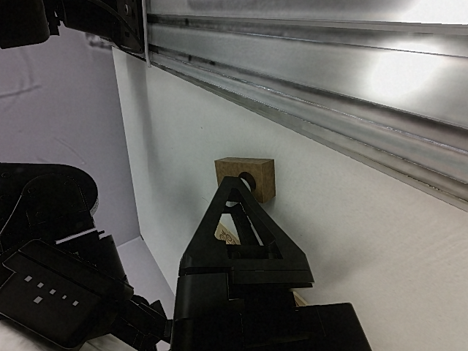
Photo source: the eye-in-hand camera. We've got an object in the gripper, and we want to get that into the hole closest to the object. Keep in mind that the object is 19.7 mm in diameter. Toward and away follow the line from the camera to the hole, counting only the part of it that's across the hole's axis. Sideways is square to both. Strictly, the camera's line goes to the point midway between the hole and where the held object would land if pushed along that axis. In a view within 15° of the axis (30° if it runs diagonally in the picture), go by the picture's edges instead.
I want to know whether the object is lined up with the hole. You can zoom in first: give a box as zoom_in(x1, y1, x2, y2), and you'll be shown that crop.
zoom_in(180, 140, 280, 240)
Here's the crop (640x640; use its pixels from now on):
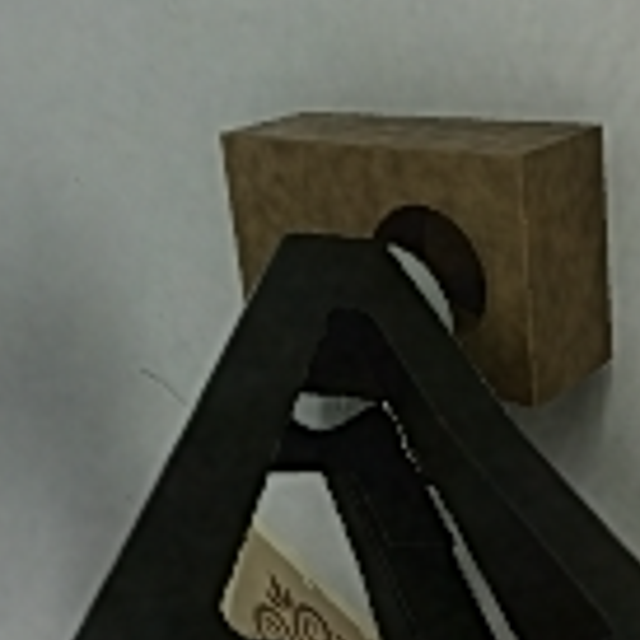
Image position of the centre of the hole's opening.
(425, 276)
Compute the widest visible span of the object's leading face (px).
135
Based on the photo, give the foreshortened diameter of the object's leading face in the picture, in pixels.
79
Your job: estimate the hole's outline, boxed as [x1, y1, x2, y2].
[370, 204, 485, 346]
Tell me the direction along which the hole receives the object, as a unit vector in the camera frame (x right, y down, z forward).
[0.69, -0.27, 0.67]
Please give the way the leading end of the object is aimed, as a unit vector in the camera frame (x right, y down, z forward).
[0.75, -0.34, 0.57]
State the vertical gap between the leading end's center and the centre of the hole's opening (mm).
2.4
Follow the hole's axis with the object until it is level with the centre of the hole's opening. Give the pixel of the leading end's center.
(415, 302)
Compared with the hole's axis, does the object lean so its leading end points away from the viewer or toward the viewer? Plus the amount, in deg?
7 deg toward
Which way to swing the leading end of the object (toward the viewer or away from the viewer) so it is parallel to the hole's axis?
away
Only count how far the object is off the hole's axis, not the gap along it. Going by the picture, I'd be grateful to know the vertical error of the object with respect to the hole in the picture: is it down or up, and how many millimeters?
Down, 2.8 mm
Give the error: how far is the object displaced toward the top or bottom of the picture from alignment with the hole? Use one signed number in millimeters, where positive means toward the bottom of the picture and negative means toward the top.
+2.8 mm
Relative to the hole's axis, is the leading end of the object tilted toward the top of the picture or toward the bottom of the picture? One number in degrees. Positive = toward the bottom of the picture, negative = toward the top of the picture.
-2
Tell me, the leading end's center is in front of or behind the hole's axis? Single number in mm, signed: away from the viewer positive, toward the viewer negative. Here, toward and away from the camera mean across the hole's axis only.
4.3
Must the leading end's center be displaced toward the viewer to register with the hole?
yes
